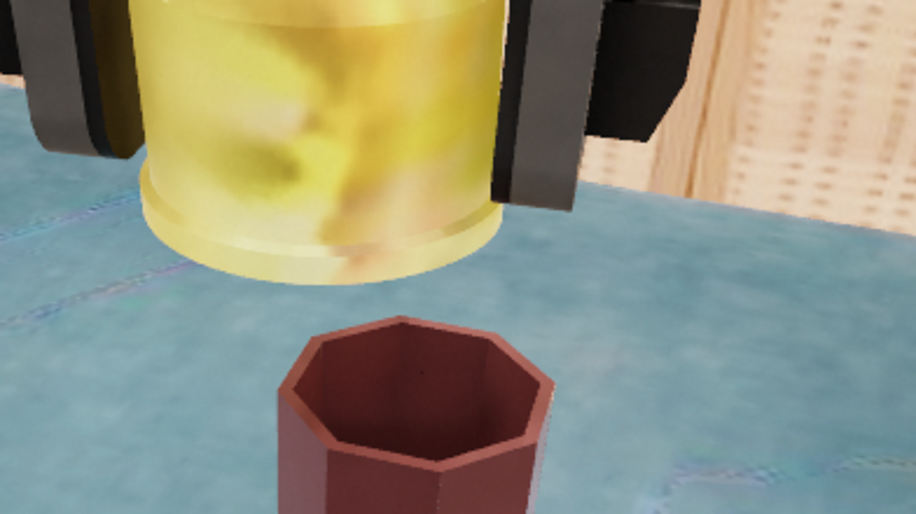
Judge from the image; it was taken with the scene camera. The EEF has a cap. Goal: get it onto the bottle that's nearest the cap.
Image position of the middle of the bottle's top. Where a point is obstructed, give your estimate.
(418, 386)
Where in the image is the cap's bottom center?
(323, 205)
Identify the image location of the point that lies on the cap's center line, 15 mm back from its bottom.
(322, 41)
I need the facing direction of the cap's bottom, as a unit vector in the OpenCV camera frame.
[-0.02, 0.78, 0.63]
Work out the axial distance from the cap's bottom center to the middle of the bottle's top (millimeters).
16.5 mm
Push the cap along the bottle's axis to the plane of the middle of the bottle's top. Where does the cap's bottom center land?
(321, 357)
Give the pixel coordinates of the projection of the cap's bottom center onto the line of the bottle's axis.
(430, 232)
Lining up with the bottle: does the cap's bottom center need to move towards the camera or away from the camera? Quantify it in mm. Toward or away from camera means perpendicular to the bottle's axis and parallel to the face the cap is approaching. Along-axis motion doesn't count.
Towards, 4.5 mm
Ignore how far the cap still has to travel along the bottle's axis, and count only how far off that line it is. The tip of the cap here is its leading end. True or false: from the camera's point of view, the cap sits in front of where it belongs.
False
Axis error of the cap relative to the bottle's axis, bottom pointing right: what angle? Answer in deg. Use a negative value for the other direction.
1
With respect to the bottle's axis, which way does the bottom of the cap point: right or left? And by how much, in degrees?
Right, 1°
